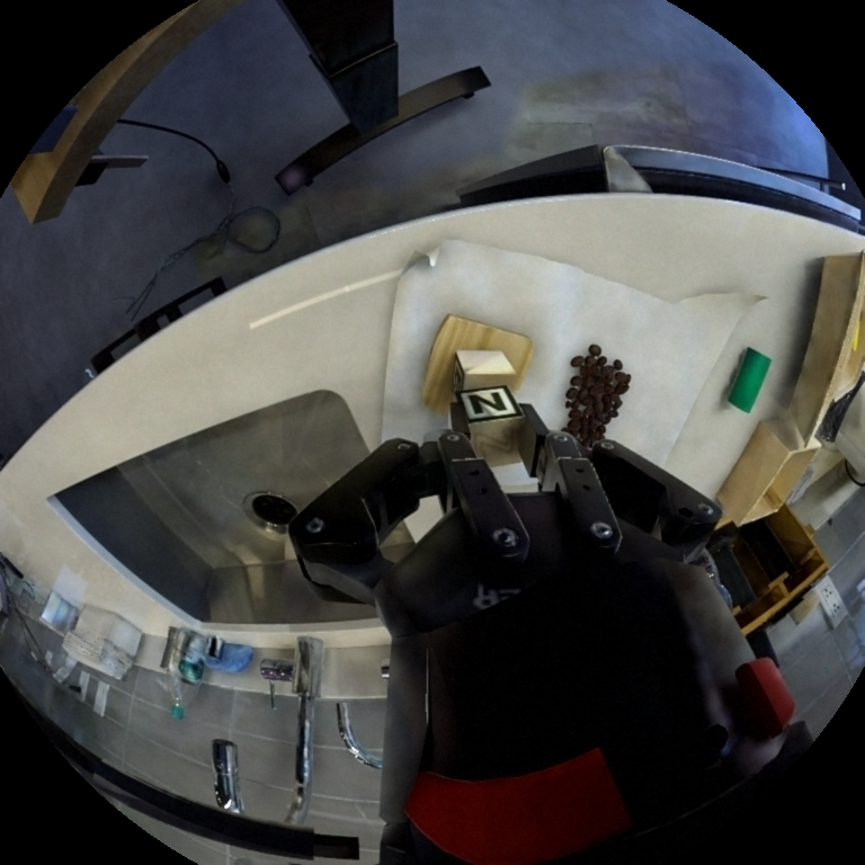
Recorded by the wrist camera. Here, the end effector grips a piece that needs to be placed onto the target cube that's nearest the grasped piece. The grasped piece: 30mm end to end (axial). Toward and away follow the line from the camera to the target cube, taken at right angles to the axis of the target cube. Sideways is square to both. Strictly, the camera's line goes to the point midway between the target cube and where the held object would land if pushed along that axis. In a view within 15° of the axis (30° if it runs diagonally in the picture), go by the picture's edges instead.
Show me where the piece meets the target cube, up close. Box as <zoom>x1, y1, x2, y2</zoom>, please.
<zoom>430, 360, 550, 480</zoom>
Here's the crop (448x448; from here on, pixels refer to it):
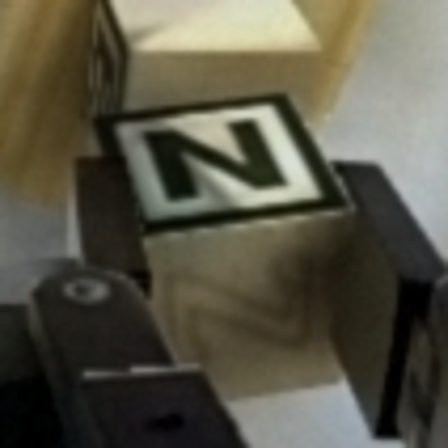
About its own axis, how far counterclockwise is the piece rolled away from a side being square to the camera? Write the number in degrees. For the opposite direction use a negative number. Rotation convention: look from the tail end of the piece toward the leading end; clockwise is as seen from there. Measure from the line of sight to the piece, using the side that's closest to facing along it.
-15.2
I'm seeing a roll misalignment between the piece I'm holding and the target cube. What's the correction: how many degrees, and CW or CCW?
8.1° CW
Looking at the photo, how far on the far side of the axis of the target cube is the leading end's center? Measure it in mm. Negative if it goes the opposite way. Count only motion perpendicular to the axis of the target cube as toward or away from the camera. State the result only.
4.3
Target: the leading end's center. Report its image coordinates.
(190, 187)
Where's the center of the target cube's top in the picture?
(214, 136)
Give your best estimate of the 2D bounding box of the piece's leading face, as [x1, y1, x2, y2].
[84, 88, 289, 280]
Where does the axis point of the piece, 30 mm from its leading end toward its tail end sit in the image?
(237, 317)
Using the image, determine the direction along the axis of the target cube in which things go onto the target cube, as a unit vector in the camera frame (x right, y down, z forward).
[-0.09, -0.60, 0.80]
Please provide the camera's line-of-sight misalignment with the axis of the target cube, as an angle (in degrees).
33.9 degrees
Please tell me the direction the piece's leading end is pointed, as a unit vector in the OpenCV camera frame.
[-0.09, -0.61, 0.79]
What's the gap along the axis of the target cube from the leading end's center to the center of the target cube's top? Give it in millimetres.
4.0 mm
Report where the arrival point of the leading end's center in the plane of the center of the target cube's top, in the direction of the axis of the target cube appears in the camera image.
(185, 173)
